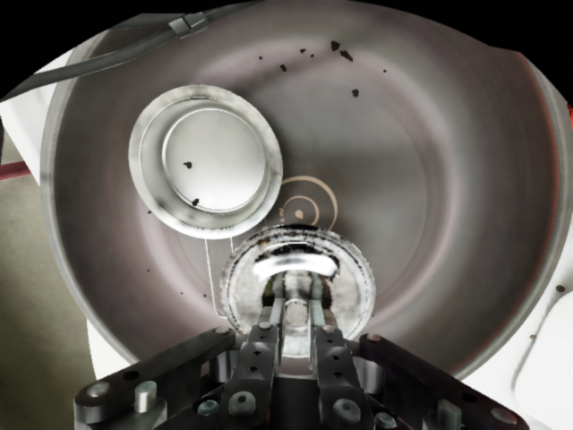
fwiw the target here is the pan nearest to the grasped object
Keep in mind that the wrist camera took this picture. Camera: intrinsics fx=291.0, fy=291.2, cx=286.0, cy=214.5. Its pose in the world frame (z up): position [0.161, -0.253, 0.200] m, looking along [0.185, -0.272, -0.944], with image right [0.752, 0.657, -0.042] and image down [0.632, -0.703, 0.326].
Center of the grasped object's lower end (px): [296, 295]
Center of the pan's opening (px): [297, 245]
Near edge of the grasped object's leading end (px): [297, 222]
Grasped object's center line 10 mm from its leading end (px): [296, 305]
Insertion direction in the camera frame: [0.04, -0.33, 0.94]

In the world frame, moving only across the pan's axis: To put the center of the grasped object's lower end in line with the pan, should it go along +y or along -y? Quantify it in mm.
+y, 24.6 mm

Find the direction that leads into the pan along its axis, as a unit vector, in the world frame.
[0.00, 0.00, -1.00]

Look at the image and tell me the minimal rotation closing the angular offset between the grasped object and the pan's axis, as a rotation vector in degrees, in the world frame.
[0, 0, 0]

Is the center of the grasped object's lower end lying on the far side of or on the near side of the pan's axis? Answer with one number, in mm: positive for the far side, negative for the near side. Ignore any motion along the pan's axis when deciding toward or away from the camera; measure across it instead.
32.5

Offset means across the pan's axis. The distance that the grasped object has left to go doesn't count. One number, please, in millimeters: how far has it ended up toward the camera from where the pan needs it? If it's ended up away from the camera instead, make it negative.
-32.5 mm

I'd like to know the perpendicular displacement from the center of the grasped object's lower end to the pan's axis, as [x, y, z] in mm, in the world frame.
[-21.3, 24.6, 0.0]

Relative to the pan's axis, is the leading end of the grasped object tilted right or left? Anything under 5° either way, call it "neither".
neither
